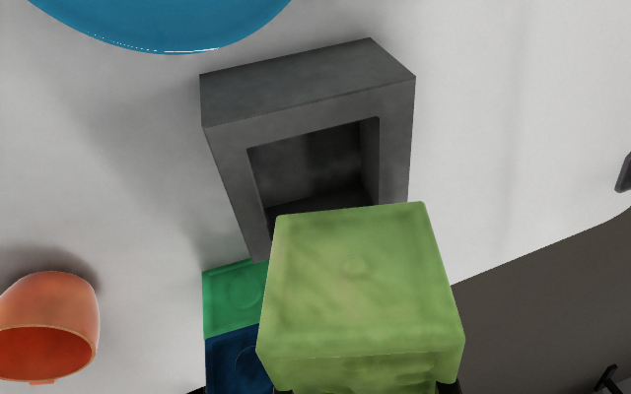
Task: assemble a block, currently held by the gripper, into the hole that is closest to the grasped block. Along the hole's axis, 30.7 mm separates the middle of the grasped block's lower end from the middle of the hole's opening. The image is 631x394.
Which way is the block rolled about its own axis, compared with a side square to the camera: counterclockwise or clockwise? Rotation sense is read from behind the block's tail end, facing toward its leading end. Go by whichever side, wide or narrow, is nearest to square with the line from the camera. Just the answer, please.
counterclockwise
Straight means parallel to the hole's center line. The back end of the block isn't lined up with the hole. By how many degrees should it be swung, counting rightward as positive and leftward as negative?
+15°
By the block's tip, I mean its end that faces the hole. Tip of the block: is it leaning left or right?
Right.
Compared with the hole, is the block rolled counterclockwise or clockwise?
counterclockwise
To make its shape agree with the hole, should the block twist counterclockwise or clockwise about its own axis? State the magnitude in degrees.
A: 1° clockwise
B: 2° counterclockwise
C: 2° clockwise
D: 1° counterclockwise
C
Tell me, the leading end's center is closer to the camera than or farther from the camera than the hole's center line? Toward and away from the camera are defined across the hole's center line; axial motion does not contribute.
farther
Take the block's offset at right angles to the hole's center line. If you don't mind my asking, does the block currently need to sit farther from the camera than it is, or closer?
closer
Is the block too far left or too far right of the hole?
right
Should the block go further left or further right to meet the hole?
left
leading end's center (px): (354, 253)
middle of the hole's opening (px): (320, 184)
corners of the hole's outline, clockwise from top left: (242, 148), (379, 115), (379, 212), (271, 242)
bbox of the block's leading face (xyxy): [274, 198, 424, 295]
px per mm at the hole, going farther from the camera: 1.7
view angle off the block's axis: 50°
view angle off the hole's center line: 41°
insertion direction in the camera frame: [-0.25, -0.63, 0.74]
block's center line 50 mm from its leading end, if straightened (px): (406, 372)
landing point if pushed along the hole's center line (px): (332, 205)
